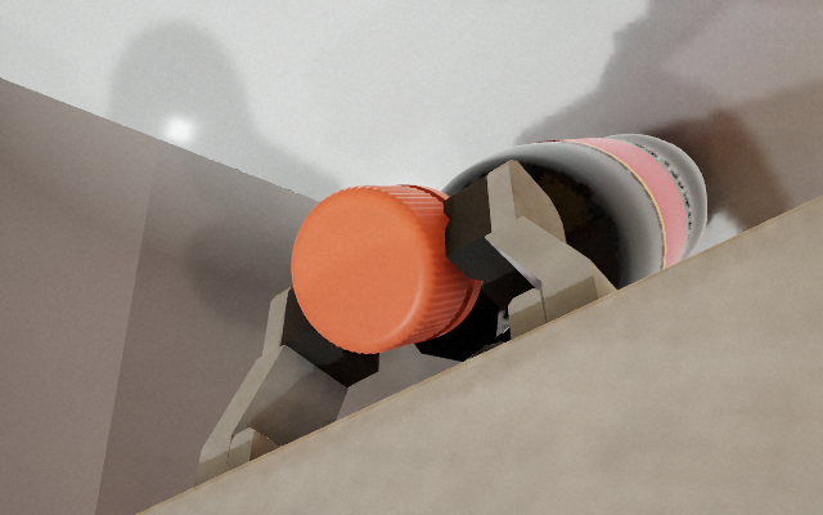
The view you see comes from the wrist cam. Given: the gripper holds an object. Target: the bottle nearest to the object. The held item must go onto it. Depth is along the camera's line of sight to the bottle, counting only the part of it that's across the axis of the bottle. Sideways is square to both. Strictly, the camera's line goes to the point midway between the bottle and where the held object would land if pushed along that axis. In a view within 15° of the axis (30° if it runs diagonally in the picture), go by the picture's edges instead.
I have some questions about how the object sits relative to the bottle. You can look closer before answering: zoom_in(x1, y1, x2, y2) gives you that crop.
zoom_in(240, 80, 590, 430)
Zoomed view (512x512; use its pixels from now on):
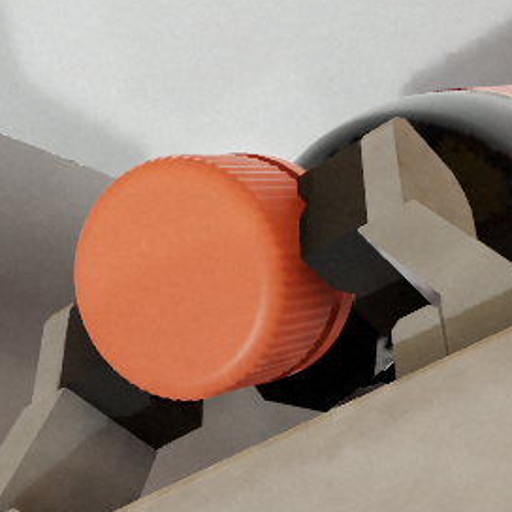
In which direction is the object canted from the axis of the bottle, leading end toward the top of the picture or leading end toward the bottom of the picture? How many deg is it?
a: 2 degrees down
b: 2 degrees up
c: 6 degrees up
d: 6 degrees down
d
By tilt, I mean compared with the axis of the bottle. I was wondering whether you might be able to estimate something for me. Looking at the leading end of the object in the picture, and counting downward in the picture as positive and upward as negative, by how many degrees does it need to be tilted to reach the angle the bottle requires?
-6°
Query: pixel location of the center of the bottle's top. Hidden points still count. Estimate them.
[300, 328]
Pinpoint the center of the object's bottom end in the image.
[252, 267]
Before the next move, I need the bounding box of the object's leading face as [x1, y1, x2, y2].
[155, 154, 357, 380]
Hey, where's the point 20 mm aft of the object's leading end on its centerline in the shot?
[174, 278]
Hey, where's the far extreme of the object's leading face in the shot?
[163, 309]
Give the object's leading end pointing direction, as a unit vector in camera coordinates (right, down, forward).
[0.46, -0.06, 0.89]
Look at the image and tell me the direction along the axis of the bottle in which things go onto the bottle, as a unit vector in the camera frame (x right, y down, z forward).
[0.43, -0.16, 0.89]
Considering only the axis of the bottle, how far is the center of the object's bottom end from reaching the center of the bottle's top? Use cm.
1.1 cm
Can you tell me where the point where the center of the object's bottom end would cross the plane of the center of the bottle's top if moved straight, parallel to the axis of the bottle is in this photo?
[286, 254]
